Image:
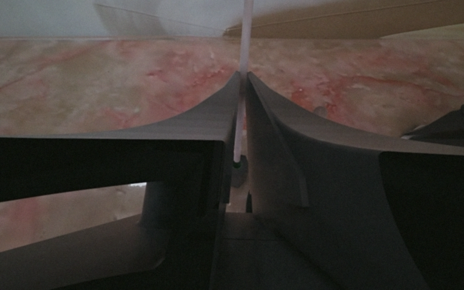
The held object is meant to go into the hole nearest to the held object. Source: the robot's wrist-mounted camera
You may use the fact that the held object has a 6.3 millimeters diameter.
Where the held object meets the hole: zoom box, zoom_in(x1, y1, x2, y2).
zoom_in(190, 110, 290, 210)
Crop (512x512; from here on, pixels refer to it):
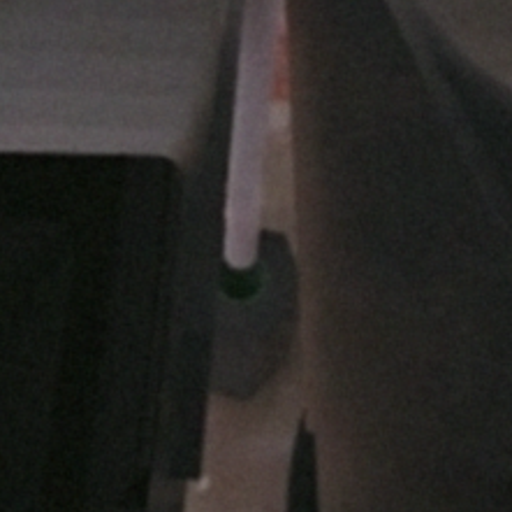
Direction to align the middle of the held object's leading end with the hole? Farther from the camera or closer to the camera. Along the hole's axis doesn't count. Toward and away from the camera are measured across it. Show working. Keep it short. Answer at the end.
Bottom at (240, 261), hole at (239, 276)
Gap along the axis ≈ 11.2 mm
Pushed straight in, it lands at (237, 284)
Its miss has a component of 8.0 px closer to the camera
Scale that way ≈ 4.37 px/mm
Offset = 8.0 / 4.37 = 1.8 mm
Answer: farther
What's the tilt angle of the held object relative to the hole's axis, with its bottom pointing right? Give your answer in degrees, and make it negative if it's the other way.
2
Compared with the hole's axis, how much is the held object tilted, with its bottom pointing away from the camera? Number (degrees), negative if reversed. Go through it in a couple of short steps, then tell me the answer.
Bottom at (240, 261)
50 mm back along its center line: (253, 78)
If it were straight, that would be at (256, 121)
The difference has a component of 45.0 px farther from the camera
At about 5.36 px/mm, that's 45.0 / 5.36 = 8.4 mm
Its back end leans asin(8.4 / 50) = 10° that way, so its bottom points closer to the camera
Answer: -10
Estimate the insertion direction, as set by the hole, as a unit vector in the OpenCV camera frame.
[-0.03, 0.50, 0.86]
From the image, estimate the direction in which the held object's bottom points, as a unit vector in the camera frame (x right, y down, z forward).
[-0.02, 0.64, 0.77]
